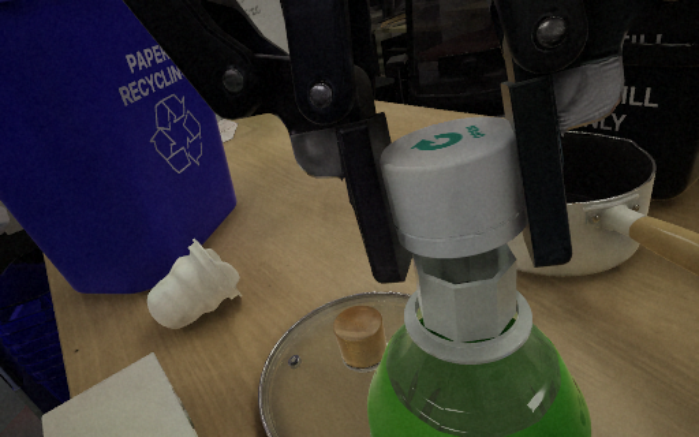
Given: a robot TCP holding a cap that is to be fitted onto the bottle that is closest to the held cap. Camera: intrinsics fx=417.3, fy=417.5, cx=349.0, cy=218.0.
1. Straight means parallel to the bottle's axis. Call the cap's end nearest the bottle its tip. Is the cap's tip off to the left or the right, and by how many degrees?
The right, 6°
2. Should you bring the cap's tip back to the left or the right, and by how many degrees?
The left, 6°
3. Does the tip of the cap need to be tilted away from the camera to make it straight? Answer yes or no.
yes
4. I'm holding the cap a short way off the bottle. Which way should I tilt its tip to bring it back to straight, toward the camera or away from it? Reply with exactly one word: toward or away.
away
